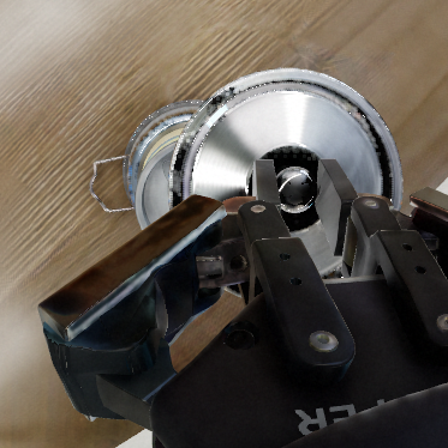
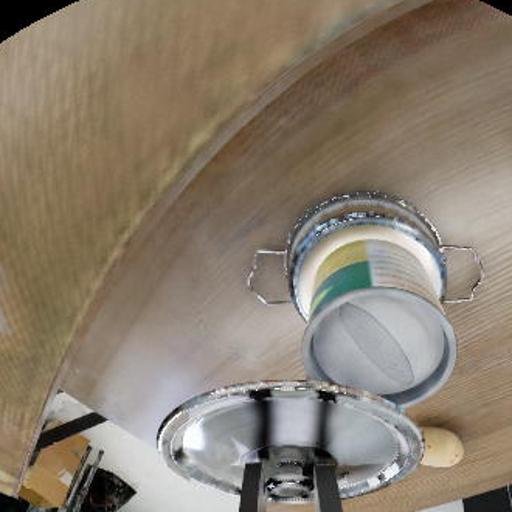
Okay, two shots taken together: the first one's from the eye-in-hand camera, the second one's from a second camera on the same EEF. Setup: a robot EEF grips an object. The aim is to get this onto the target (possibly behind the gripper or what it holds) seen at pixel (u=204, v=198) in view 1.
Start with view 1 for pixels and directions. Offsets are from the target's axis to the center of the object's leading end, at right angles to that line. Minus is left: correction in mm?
-31 mm
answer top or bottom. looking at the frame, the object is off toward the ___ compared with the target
top
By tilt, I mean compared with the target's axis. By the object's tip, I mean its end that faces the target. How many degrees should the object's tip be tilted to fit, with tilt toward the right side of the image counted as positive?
-5°
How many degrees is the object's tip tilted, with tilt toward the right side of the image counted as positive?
5°
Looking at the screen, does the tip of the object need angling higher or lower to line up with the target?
Higher
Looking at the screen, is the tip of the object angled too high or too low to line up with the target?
Too low
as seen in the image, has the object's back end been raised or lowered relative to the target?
it's been raised.
